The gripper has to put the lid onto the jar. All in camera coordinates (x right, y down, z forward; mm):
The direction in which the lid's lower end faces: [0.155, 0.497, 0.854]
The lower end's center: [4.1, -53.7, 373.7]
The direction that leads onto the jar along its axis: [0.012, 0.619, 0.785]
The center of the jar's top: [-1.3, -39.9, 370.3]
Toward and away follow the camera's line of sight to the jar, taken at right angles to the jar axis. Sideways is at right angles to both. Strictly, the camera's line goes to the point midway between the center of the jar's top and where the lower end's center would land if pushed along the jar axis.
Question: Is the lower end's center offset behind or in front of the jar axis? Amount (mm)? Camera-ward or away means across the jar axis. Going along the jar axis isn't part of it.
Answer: behind, 12.9 mm
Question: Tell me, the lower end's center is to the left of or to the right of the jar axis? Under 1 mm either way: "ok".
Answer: right
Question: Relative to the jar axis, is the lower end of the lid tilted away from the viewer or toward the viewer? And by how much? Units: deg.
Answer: away, 7.9°
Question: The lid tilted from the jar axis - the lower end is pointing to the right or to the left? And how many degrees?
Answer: right, 8.3°
